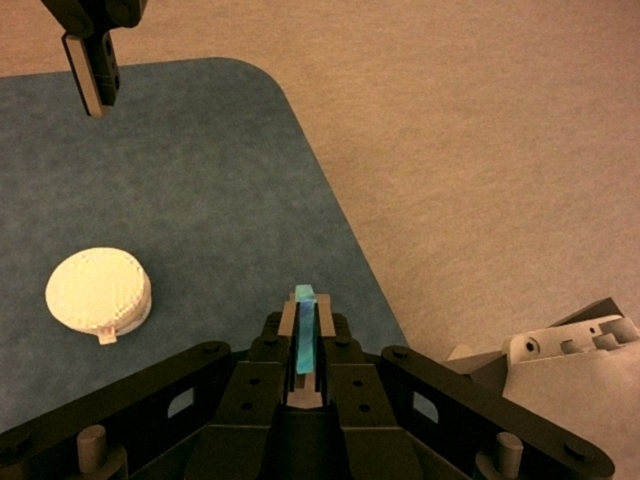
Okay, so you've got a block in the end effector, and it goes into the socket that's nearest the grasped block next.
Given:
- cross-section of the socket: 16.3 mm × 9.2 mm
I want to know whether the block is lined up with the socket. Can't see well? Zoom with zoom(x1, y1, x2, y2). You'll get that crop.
zoom(230, 260, 390, 420)
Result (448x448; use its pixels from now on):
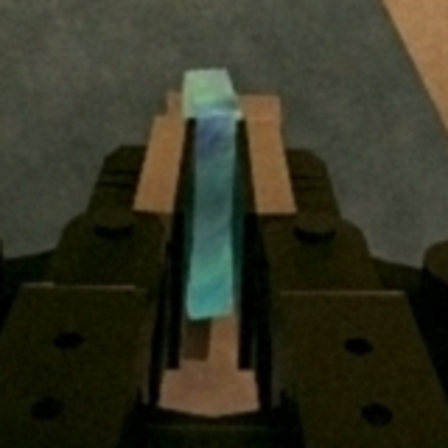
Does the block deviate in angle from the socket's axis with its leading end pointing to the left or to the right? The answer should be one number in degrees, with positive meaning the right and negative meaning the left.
1
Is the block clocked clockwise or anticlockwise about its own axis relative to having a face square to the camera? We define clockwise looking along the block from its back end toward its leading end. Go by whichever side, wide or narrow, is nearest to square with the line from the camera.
Anticlockwise
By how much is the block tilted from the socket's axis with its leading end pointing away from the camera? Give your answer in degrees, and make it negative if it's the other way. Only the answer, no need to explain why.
-1
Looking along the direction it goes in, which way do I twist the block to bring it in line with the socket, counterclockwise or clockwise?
Twist it 10° clockwise.
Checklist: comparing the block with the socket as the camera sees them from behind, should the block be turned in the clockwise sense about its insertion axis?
Yes
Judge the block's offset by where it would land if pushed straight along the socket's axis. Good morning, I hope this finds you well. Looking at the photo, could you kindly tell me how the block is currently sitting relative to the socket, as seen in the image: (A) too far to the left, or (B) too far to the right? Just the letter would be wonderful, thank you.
B
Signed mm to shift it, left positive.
2 mm
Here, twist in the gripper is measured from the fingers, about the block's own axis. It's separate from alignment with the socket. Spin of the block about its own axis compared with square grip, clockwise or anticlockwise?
Anticlockwise
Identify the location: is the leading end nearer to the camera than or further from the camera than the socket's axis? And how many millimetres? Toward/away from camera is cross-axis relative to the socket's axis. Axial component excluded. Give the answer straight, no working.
Nearer, 5 mm
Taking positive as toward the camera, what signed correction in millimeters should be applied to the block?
-5 mm
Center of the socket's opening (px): (189, 326)
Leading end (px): (203, 288)
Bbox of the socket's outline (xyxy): [163, 294, 213, 360]
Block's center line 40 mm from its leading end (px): (211, 101)
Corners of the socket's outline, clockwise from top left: (167, 294), (213, 295), (213, 360), (163, 359)
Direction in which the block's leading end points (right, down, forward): [-0.05, 0.92, 0.39]
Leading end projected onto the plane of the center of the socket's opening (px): (199, 346)
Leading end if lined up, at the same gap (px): (193, 269)
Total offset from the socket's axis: 5 mm
